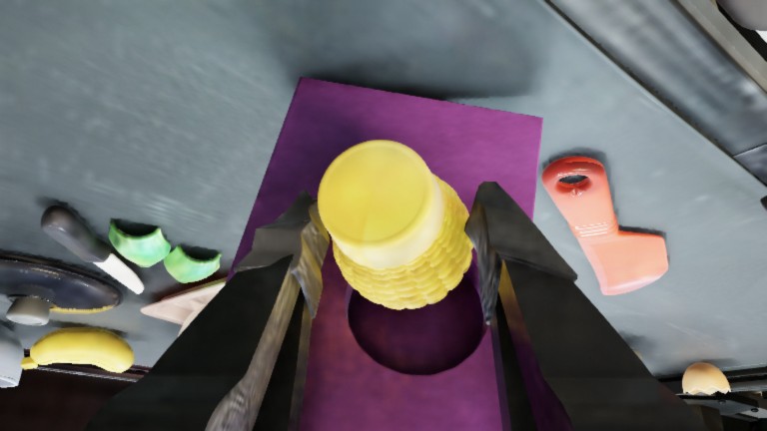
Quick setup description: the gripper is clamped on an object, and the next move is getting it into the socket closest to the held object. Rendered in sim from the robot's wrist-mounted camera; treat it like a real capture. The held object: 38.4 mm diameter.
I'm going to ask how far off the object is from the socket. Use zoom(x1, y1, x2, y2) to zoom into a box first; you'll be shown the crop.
zoom(220, 31, 620, 431)
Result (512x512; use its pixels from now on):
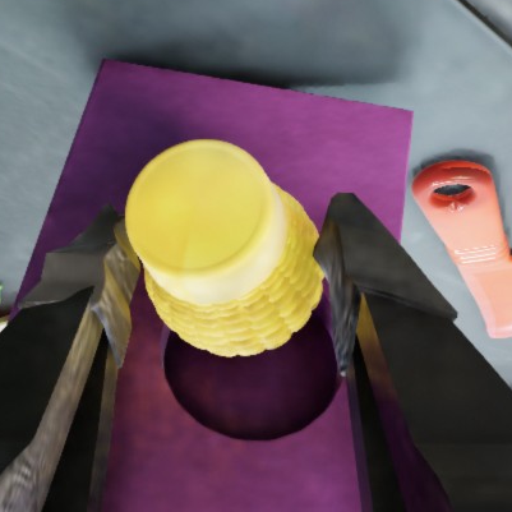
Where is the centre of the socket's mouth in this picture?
(253, 345)
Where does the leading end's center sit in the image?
(239, 272)
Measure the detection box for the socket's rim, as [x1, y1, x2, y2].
[160, 260, 345, 440]
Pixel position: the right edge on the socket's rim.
(347, 358)
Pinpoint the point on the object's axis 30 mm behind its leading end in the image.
(208, 224)
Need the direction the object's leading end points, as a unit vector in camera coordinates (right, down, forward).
[0.23, 0.34, 0.91]
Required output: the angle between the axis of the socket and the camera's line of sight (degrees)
18 degrees
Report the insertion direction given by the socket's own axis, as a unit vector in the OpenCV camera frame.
[0.00, 0.44, 0.90]
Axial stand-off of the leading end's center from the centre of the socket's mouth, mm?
6.1 mm
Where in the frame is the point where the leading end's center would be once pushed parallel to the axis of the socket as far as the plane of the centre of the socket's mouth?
(238, 283)
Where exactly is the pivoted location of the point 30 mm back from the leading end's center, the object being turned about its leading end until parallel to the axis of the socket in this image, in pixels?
(245, 208)
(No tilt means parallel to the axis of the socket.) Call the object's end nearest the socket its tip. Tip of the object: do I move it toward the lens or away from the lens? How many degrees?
Toward the lens, 8°
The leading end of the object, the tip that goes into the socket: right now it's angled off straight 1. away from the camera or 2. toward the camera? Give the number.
1
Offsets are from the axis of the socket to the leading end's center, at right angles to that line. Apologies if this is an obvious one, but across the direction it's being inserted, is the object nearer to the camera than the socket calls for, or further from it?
further
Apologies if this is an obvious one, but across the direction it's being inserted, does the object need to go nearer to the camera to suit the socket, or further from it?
nearer
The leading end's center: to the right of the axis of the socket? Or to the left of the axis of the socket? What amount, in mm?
left, 5.2 mm
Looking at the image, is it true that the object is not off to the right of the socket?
Yes
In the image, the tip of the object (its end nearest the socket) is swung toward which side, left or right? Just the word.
right
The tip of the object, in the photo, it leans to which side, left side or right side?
right
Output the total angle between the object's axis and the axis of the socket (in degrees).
14 degrees
